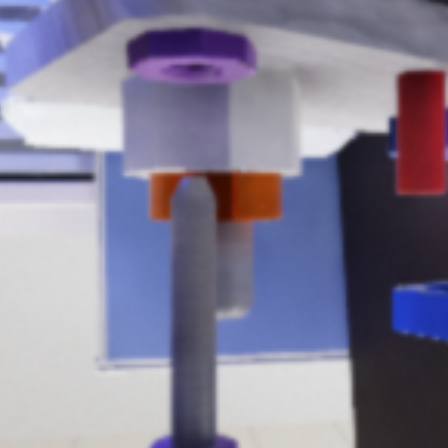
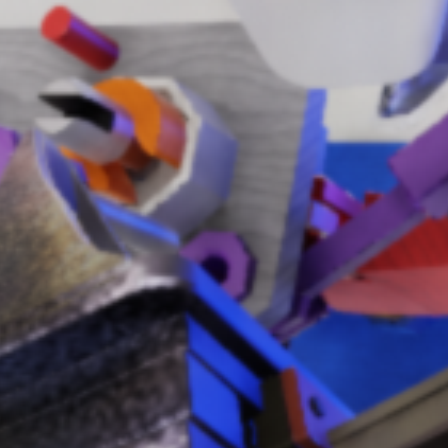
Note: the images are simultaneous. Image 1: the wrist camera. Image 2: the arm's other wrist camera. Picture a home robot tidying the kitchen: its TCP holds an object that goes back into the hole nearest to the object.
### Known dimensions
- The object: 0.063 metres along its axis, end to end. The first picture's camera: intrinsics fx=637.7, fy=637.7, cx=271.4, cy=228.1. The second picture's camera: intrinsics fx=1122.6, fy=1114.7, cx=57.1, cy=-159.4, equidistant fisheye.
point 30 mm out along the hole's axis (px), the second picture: (137, 239)
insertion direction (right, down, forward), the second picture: [0.58, 0.50, 0.64]
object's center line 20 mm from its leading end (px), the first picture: (193, 306)
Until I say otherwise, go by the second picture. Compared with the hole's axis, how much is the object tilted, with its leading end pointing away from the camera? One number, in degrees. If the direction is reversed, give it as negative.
1
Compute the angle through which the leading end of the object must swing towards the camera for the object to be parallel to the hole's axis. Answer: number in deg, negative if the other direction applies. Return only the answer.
1
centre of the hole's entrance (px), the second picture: (210, 270)
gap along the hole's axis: 15.9 mm
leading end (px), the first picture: (193, 177)
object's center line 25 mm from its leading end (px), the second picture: (107, 218)
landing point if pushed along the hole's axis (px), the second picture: (208, 261)
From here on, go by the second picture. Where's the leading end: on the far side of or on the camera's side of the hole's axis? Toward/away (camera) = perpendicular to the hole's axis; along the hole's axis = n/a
far side
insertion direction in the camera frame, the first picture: [-0.01, -1.00, -0.03]
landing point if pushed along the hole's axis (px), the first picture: (192, 74)
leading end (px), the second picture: (171, 245)
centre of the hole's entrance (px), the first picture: (193, 71)
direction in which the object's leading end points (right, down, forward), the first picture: [0.00, -1.00, 0.00]
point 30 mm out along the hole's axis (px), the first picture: (195, 269)
